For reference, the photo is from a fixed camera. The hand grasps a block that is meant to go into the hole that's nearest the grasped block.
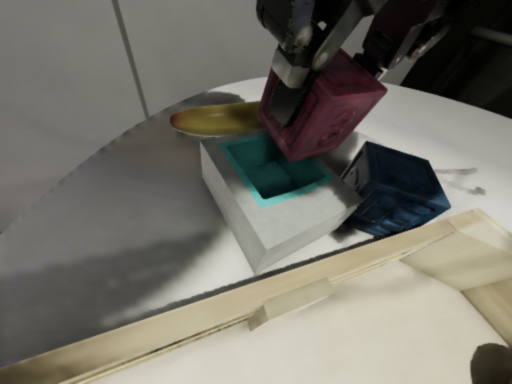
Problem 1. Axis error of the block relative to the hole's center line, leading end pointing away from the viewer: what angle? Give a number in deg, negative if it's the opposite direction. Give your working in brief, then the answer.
If it were straight, the block would be seen about 61° from end-on
It's seen about 55° from end-on
Its upper end leans 61 - 55 = 6° toward the viewer, so its leading end points away from the viewer
So: 6
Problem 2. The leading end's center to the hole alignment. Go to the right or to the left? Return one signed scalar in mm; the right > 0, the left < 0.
-8.3
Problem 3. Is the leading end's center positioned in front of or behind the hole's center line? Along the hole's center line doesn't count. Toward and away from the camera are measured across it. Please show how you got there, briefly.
Leading end at (296, 132), hole at (275, 161)
Gap along the axis ≈ 9.7 mm
Pushed straight in, it lands at (293, 142)
Its miss has a component of 23.5 px away from the viewer
Scale that way ≈ 0.72 px/mm
Offset = 23.5 / 0.72 = 32.6 mm
So: Behind
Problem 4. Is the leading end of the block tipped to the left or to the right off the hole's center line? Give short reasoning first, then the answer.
Leading end at (296, 132)
50 mm back along its center line: (332, 71)
If it were straight, that would be at (321, 63)
The difference has a component of 11.7 px to the right
At about 1.61 px/mm, that's 11.7 / 1.61 = 7.3 mm
Its upper end leans asin(7.3 / 50) = 8° that way, so its leading end points to the left
So: Left
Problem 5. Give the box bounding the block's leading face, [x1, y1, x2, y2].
[255, 108, 336, 164]
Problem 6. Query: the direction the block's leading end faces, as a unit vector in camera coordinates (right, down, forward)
[-0.26, 0.50, 0.83]
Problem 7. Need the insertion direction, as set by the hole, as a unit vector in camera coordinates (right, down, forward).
[-0.16, 0.64, 0.75]
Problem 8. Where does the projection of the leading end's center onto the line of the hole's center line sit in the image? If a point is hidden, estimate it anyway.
(279, 151)
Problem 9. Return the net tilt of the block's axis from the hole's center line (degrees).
11°
